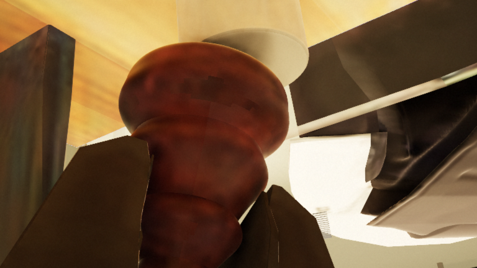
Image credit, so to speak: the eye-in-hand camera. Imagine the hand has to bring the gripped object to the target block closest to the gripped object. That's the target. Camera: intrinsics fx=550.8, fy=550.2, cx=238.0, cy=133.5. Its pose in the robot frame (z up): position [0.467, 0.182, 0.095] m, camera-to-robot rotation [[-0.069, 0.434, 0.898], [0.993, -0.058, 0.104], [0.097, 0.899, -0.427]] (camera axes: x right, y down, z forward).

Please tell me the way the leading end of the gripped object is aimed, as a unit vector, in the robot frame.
[0.09, 0.23, -0.97]

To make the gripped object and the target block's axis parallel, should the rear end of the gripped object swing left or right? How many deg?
right, 12.4°

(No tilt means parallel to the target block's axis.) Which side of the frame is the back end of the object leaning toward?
Left

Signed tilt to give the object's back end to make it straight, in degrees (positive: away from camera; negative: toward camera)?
+6.7°

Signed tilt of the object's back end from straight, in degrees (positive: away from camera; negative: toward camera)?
-6.7°

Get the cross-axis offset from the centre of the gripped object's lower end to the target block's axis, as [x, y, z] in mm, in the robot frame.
[5.8, 8.5, 0.0]

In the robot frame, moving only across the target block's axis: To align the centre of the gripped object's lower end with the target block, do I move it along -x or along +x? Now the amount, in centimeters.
+x, 0.58 cm

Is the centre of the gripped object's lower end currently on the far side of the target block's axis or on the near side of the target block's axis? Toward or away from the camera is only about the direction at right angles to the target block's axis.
near side

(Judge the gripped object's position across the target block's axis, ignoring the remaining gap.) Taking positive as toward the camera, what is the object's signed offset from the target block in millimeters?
+6.7 mm

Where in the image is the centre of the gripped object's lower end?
[209, 85]

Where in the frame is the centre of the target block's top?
[245, 68]

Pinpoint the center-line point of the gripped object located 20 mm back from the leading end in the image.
[193, 172]

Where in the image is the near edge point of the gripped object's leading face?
[204, 35]

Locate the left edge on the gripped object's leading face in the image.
[138, 80]

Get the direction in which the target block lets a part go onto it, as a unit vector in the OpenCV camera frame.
[-0.10, -0.90, 0.43]

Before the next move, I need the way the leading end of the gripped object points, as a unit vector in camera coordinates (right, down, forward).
[0.12, -0.85, 0.52]

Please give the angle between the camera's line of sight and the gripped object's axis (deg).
54.3°

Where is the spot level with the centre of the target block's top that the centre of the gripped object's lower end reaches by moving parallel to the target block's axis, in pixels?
[207, 55]

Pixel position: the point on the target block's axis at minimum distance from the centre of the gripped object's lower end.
[248, 97]

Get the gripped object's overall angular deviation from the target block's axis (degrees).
14.0°
